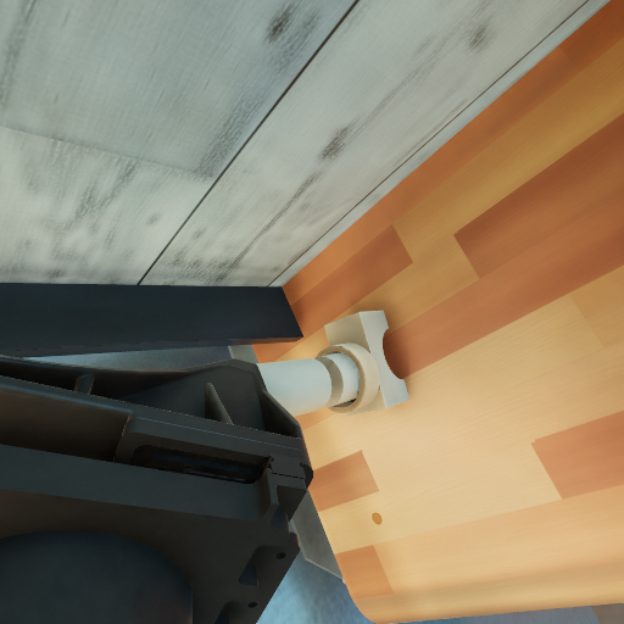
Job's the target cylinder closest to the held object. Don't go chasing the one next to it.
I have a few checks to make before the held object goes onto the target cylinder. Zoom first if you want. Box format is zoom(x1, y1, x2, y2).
zoom(240, 300, 370, 430)
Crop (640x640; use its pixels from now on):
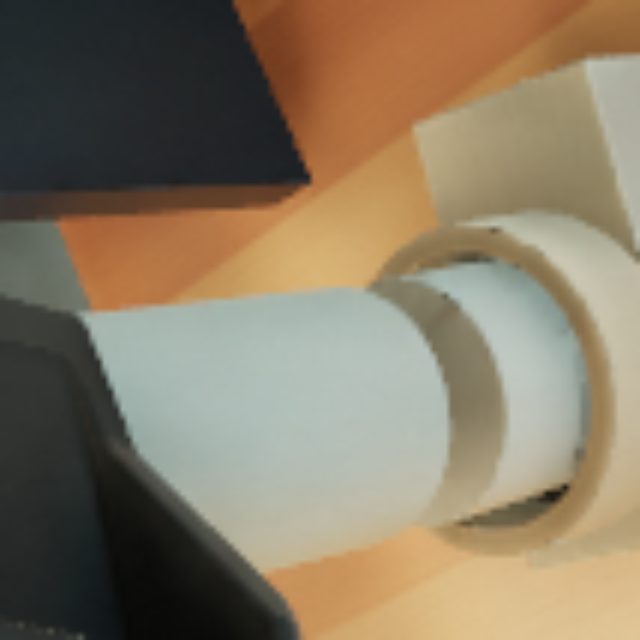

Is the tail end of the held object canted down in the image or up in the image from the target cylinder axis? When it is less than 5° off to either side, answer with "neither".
neither

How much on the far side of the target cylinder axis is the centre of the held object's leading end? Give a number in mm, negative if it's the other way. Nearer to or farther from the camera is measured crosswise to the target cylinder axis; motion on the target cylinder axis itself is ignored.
0.5

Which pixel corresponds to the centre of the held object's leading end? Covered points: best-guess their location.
x=350, y=415

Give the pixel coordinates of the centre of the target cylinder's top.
x=406, y=402

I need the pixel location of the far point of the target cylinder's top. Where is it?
x=317, y=426

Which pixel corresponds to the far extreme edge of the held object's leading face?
x=259, y=438

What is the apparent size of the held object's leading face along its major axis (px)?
259

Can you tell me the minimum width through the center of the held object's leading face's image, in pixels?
192

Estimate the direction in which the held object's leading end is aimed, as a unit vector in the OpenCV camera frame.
[0.65, 0.01, 0.76]

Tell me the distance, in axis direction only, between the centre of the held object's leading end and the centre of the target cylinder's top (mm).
9.4
